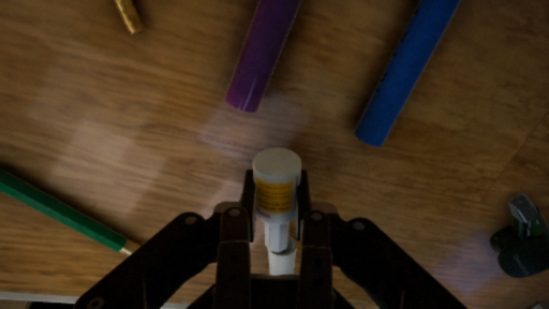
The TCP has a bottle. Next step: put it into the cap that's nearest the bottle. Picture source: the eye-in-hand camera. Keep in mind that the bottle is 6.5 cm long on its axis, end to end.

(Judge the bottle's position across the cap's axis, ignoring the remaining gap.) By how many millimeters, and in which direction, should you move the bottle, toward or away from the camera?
7 mm away from the camera
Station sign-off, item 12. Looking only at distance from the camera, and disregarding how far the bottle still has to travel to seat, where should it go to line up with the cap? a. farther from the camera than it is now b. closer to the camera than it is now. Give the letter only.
a
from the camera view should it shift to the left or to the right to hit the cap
to the right
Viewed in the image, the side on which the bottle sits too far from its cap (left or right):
Left
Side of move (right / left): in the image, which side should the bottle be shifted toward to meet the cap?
Right
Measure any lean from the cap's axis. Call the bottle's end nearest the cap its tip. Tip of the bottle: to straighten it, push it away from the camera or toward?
Toward
